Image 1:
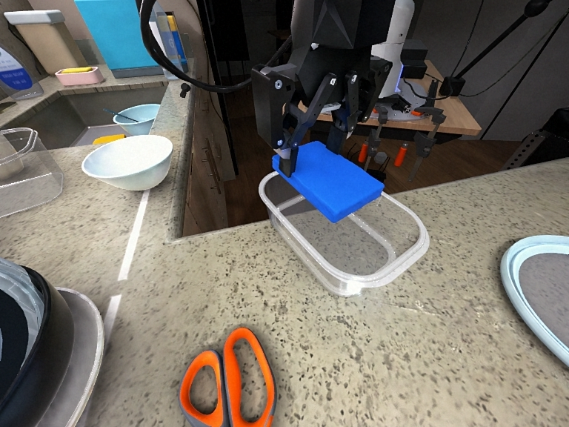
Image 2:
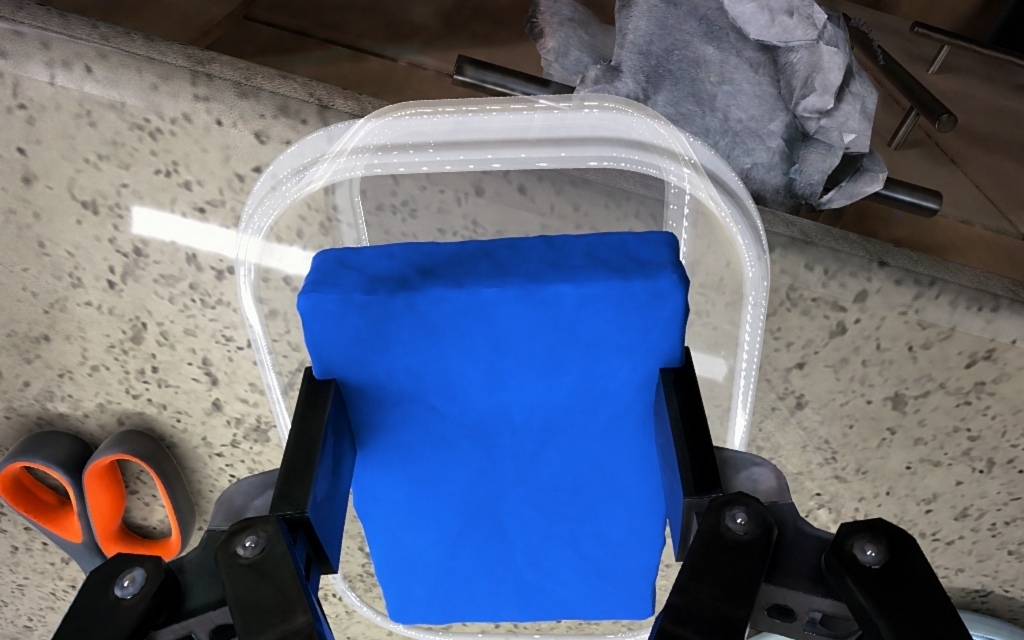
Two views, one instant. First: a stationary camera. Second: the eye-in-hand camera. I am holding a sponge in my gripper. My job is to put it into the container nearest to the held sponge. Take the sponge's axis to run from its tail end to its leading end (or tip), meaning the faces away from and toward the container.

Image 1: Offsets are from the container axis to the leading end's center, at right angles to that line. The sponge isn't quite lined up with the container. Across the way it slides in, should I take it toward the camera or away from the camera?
toward

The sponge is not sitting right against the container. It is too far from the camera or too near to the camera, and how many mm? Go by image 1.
Too far from the camera, by 18.4 mm.

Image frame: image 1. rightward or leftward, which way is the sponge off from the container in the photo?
leftward

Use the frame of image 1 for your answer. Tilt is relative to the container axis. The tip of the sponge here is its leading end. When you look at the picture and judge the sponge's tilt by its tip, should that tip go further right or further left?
The tip should go further right.

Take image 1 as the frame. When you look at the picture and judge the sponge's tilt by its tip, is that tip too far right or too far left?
The tip is too far left.

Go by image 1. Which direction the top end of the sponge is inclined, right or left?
It is inclined to the right.
